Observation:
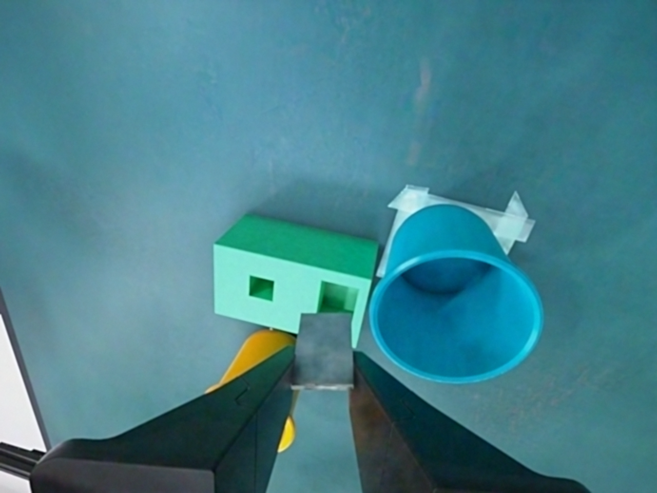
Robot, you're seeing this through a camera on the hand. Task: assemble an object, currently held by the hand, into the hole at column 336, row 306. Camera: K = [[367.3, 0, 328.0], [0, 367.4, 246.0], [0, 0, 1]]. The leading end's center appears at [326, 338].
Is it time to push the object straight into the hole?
No. Swing the object's back end 11 degrees left and 4 degrees towards the camera, pivoting on its leading end. Twist it 8 degrees clockwise, as seen from its back end. Shift the object 22.1 mm away from the camera. Then guide it straight in.

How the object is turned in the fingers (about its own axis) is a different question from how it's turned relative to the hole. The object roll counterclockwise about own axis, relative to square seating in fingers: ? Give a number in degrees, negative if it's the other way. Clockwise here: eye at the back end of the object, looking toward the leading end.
5

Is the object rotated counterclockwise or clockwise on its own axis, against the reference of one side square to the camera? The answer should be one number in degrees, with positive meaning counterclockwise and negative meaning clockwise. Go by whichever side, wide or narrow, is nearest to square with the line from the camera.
3
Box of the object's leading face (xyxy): [300, 312, 351, 361]
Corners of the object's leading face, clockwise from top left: [300, 312], [351, 312], [350, 361], [304, 361]
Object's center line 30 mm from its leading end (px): [323, 411]
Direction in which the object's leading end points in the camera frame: [0.04, -0.56, 0.83]
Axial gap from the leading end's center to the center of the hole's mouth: 48.8 mm
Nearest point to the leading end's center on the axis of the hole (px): [314, 376]
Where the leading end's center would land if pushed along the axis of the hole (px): [346, 272]
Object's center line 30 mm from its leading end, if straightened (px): [307, 402]
